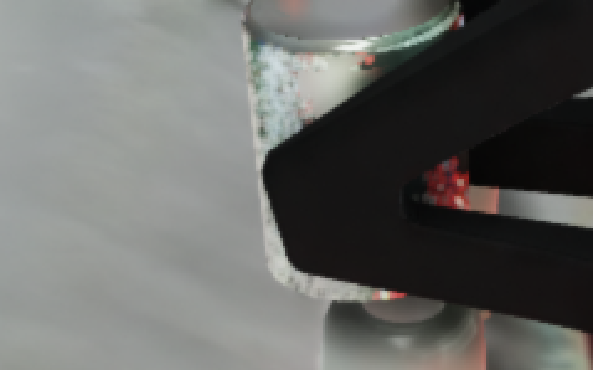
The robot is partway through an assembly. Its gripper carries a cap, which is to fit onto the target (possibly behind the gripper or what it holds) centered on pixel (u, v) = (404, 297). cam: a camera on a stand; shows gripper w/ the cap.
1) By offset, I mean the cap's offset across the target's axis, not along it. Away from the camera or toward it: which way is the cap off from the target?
away
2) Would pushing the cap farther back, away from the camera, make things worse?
Yes
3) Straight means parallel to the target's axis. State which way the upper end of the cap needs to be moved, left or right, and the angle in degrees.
Right, 4 degrees
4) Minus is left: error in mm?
-5 mm
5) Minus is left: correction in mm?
5 mm
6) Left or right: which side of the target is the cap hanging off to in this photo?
left
